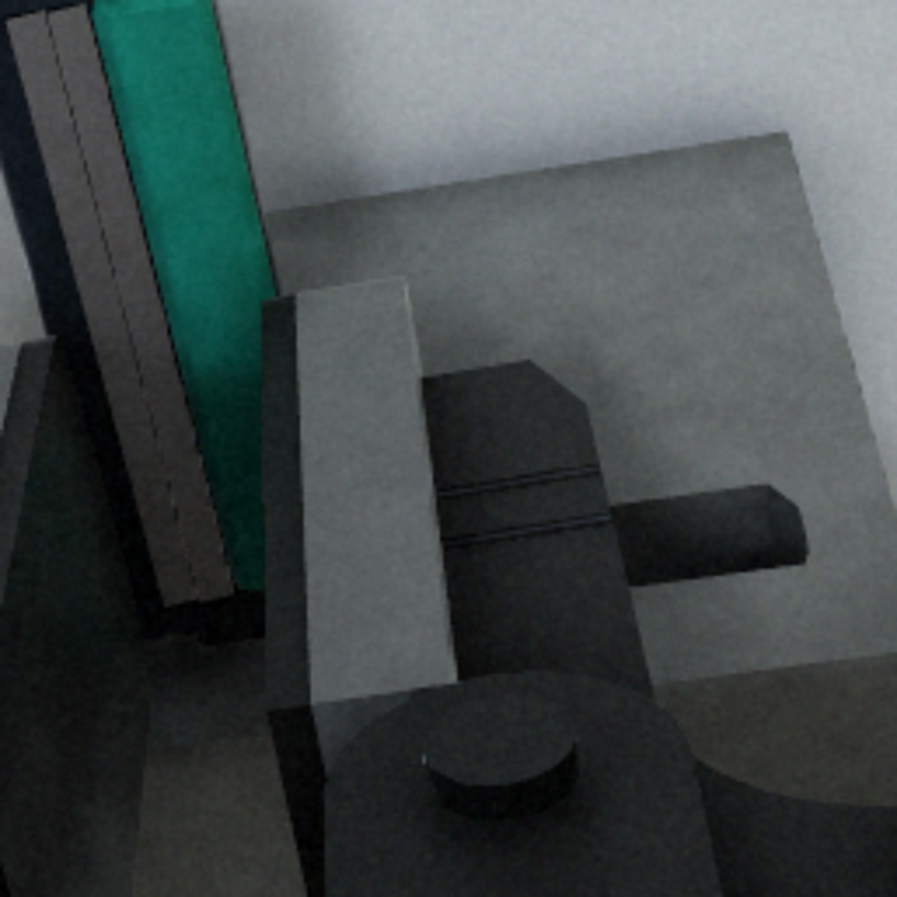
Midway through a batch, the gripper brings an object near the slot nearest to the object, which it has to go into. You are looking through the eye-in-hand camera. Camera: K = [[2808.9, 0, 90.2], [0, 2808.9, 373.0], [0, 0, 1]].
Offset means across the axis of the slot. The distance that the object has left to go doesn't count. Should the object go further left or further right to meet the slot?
right

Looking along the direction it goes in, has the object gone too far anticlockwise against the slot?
No

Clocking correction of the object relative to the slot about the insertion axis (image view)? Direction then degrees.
CCW 2 deg

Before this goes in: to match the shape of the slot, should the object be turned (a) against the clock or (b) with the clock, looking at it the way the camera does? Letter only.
a

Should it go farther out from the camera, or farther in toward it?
Farther out from the camera, 3.4 mm.

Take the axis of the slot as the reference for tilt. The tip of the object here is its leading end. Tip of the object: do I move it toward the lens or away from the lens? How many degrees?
Away from the lens, 10°

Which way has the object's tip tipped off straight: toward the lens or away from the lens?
Toward the lens, by 10°.

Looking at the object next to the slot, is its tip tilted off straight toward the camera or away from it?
Its tip is tilted off toward the camera.
